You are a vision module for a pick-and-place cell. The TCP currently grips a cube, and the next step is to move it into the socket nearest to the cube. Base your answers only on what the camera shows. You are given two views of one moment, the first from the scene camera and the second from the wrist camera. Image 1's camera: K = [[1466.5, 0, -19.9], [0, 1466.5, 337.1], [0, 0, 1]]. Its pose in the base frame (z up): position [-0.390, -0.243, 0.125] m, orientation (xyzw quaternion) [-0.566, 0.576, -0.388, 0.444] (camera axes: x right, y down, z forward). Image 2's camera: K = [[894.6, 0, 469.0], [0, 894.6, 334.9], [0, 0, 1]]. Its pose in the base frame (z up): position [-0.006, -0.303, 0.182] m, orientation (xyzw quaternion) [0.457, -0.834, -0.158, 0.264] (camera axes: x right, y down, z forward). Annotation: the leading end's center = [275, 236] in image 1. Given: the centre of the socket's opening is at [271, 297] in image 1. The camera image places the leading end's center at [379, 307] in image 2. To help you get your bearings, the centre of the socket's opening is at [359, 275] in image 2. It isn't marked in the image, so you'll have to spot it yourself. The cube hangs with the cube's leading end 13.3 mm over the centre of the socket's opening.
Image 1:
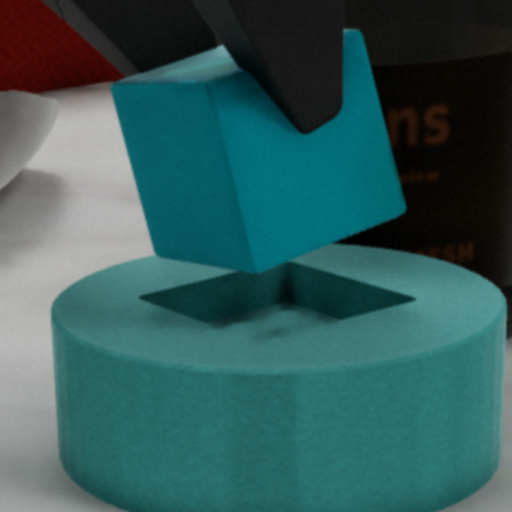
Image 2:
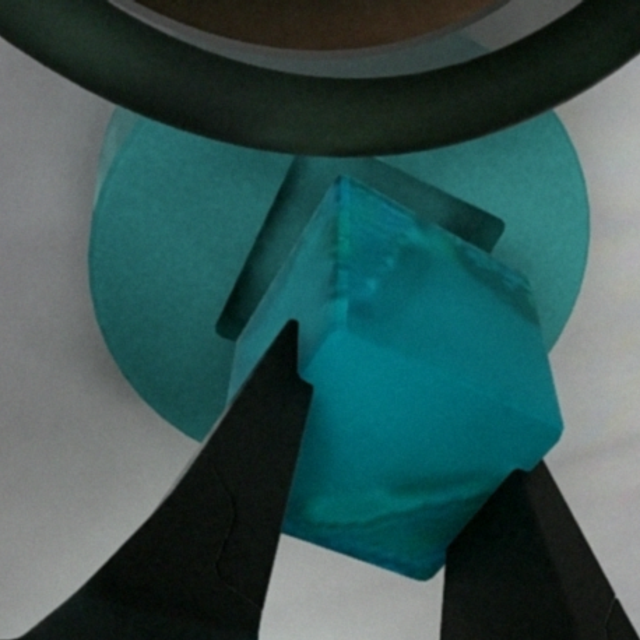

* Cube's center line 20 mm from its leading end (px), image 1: [255, 145]
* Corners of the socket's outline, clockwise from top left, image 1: [131, 295], [286, 259], [420, 299], [254, 342]
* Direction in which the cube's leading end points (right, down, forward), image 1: [0.26, 0.93, 0.27]
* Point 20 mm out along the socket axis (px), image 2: [382, 328]
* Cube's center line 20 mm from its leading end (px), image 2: [384, 378]
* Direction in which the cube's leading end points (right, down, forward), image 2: [-0.12, -0.59, 0.80]
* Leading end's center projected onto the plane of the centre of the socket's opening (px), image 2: [364, 274]
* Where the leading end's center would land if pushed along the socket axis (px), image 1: [276, 297]
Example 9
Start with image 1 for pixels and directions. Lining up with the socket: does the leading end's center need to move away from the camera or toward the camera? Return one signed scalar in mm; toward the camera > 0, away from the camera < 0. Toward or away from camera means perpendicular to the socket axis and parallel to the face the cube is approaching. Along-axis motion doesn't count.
-0.1
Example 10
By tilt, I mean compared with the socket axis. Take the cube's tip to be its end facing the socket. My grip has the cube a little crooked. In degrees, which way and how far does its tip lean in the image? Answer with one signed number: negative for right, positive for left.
-11°
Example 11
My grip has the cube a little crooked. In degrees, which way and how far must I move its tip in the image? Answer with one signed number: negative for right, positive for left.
11°
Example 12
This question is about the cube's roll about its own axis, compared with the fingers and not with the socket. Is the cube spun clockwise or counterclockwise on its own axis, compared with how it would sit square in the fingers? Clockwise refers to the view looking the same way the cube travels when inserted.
Clockwise
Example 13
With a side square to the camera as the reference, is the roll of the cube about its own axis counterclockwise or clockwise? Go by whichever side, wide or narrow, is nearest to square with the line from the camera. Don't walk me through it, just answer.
Counterclockwise
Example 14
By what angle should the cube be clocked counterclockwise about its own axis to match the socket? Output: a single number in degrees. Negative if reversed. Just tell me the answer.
+3
